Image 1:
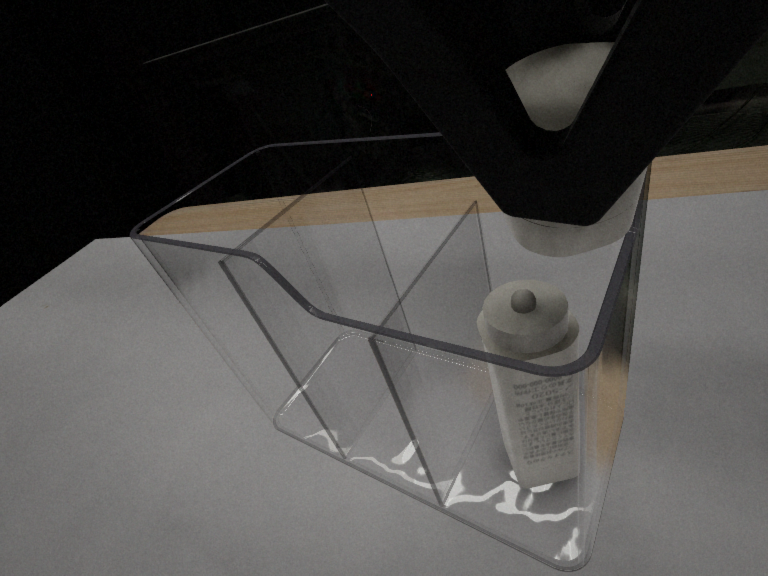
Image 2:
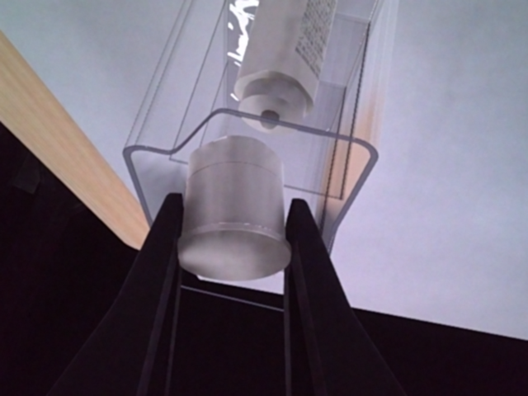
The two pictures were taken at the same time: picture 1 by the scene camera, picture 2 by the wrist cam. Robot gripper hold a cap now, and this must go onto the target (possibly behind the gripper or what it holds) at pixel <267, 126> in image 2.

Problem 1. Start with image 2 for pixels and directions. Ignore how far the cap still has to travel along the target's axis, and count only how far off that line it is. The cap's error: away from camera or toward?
Toward the camera.

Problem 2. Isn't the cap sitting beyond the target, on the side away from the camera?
No

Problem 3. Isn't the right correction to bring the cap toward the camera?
No

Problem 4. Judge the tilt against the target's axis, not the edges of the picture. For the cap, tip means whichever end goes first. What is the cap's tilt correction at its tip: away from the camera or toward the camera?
The tip needs 9° toward the camera.

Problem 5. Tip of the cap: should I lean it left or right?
Right.

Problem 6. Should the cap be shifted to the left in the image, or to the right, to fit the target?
It should be shifted to the right.

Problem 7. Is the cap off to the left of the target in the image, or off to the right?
It's off to the left.
